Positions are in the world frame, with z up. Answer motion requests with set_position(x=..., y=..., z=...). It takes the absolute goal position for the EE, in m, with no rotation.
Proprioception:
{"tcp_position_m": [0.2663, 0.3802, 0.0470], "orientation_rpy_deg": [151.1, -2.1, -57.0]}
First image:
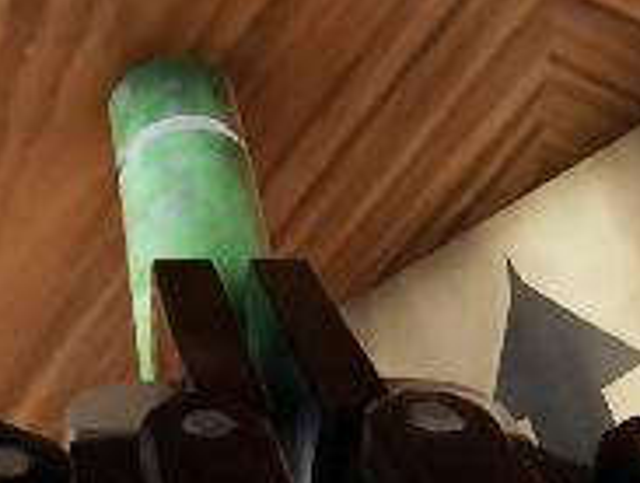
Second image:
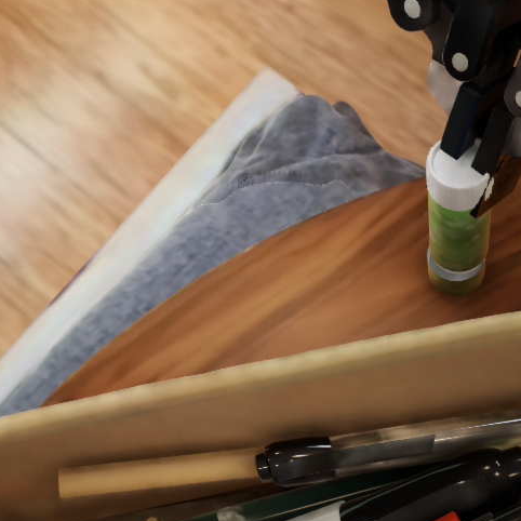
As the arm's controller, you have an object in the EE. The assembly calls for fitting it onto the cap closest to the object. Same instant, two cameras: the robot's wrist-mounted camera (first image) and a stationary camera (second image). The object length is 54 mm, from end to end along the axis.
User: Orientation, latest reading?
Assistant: [151.1, -2.1, -57.0]
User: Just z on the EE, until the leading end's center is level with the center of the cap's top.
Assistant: set_position(x=0.2663, y=0.3802, z=0.0437)
